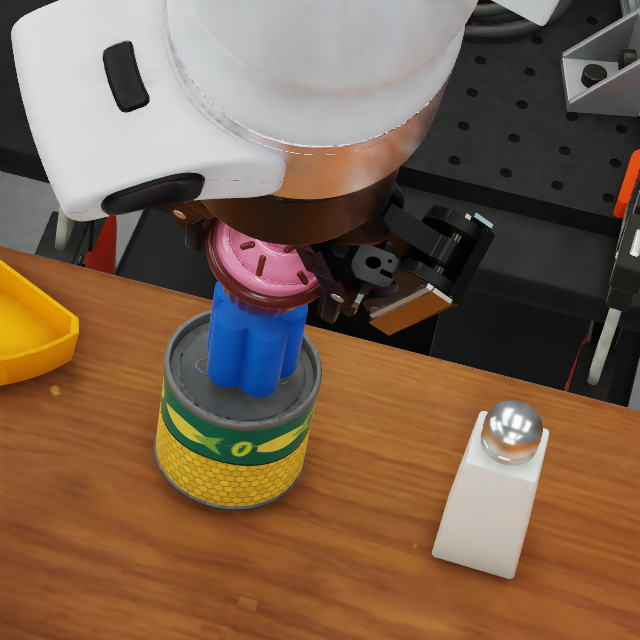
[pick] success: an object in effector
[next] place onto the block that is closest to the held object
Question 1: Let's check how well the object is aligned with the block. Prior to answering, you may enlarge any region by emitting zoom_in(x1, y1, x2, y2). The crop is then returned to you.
zoom_in(140, 190, 340, 390)
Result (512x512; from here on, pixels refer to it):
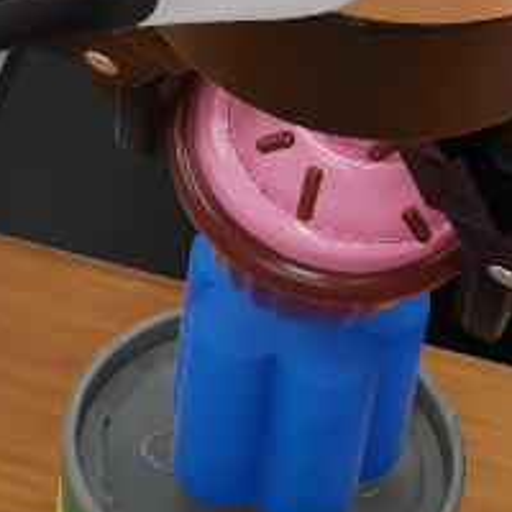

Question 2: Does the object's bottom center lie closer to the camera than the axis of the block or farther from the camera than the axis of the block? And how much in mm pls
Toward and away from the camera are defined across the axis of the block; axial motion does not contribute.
0 mm

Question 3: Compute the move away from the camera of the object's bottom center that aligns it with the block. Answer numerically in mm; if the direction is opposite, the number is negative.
0

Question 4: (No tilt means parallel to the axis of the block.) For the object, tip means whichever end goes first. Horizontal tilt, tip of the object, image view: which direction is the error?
Left

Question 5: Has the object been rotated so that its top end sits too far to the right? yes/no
yes

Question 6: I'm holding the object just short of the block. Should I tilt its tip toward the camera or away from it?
Toward the camera.

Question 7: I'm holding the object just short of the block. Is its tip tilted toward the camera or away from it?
Away from the camera.
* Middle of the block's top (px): (304, 288)
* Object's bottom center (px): (314, 236)
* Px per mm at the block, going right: 6.5
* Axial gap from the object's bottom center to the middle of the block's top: 12 mm
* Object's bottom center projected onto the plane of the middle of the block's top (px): (306, 288)
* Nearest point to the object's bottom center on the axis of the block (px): (312, 236)
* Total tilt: 12 degrees
